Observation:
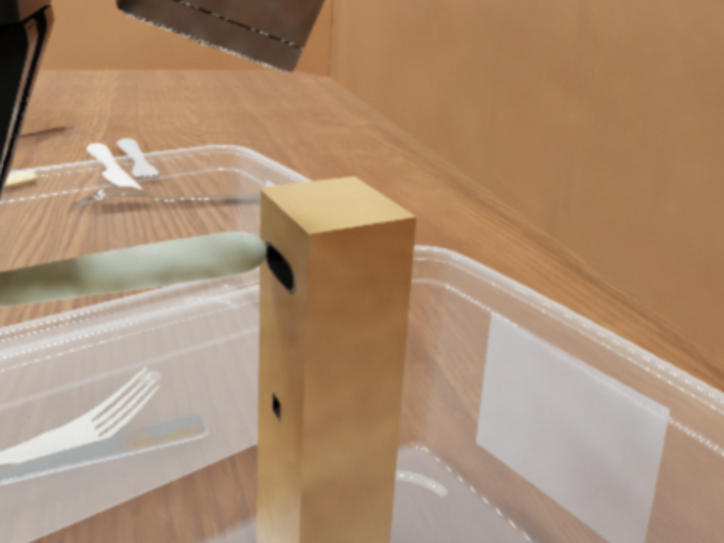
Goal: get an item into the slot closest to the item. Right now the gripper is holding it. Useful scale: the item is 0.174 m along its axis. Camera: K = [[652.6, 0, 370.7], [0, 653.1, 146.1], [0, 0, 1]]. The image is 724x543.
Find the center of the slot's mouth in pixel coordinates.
(279, 267)

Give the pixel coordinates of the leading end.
(264, 246)

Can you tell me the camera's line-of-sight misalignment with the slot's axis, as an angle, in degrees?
70.6

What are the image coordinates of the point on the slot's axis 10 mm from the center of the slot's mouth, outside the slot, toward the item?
(248, 272)

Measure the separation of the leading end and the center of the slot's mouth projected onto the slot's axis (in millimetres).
3.0

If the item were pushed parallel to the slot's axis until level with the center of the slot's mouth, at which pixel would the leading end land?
(273, 245)

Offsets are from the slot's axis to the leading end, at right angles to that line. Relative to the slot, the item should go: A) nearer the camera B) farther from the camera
A

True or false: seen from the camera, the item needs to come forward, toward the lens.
True

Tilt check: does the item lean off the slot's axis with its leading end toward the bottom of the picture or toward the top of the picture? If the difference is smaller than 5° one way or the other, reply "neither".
neither

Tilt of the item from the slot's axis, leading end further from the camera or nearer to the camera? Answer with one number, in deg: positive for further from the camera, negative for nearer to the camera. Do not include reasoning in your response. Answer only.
0.6
